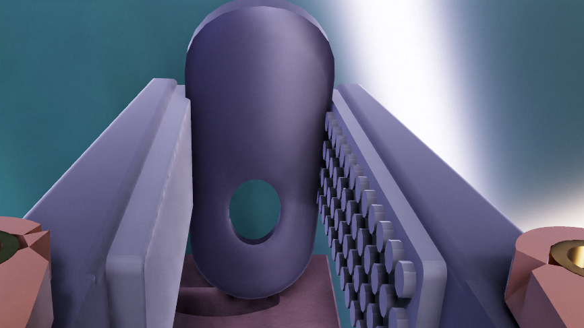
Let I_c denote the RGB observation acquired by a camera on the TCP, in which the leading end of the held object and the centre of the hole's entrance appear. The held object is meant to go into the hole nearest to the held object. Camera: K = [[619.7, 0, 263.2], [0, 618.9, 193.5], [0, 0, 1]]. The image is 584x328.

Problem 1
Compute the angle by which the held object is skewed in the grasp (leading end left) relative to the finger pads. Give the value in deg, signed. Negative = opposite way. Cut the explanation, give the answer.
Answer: 0
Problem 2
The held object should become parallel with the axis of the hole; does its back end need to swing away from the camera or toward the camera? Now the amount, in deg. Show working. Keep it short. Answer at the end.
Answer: Leading end at x=250, y=291
50 mm back along its center line: x=260, y=46
If it were straight, that would be at x=256, y=44
The difference has a component of 2.3 px toward the camera
At about 2.2 px/mm, that's 2.3 / 2.2 = 1.0 mm
Its back end leans asin(1.0 / 50) = 1° that way, so its leading end points away from the camera
Final answer: 1° away
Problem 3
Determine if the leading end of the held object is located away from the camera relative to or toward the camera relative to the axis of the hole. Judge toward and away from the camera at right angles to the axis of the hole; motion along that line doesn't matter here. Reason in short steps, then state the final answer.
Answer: Leading end at x=250, y=291, hole at x=216, y=301
Gap along the axis ≈ 1.0 mm
Pushed straight in, it lands at x=250, y=294
Its miss has a component of 6.5 px away from the camera
Scale that way ≈ 3.46 px/mm
Offset = 6.5 / 3.46 = 1.9 mm
Final answer: away
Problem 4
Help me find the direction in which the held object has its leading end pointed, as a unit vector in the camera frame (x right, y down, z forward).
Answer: [-0.04, 0.83, 0.55]
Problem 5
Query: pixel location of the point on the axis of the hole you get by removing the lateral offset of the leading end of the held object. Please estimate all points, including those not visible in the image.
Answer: x=216, y=297
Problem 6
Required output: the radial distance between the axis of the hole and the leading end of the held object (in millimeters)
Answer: 6.9
